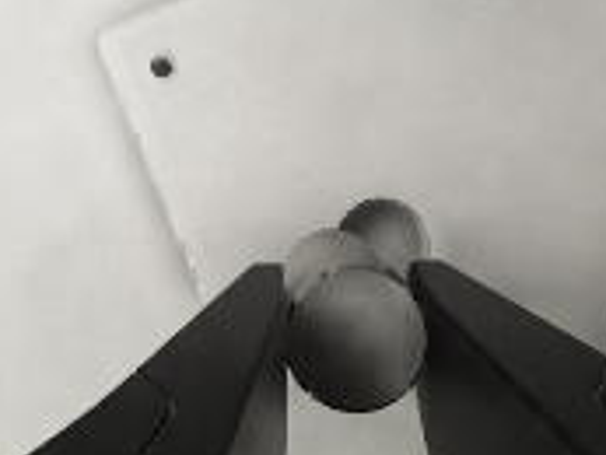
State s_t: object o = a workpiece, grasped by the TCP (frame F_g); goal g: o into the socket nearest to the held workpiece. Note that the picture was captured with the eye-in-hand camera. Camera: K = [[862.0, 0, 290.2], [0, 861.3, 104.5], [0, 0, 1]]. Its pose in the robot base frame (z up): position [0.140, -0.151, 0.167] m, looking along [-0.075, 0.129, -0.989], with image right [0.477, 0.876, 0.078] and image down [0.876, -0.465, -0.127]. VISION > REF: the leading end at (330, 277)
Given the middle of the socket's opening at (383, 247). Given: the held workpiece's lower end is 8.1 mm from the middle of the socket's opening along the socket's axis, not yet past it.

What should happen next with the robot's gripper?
Tilt the workpiece's rear end 4° right and 4° up in the image, pivoting on its leading end. Move the workpiece 10.3 mm right and 4.6 mm up in the image. Then push it straight in.
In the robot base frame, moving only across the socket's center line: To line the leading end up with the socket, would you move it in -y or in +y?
+y
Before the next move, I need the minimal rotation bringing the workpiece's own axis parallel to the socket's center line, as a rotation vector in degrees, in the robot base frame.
[-5, -1, 0]
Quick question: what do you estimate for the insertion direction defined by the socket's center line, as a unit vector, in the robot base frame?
[0.00, 0.00, -1.00]
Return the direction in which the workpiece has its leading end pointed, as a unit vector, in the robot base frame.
[-0.03, 0.09, -1.00]
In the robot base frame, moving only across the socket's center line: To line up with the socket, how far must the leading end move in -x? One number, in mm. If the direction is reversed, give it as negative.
-0.9
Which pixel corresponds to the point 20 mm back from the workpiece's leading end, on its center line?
(338, 296)
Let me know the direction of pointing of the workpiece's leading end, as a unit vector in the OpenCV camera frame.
[-0.01, 0.06, 1.00]
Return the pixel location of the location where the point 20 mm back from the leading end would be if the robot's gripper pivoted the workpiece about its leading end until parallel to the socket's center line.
(348, 287)
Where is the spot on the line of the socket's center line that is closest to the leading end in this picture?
(391, 248)
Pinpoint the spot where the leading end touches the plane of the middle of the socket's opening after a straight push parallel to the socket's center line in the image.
(325, 274)
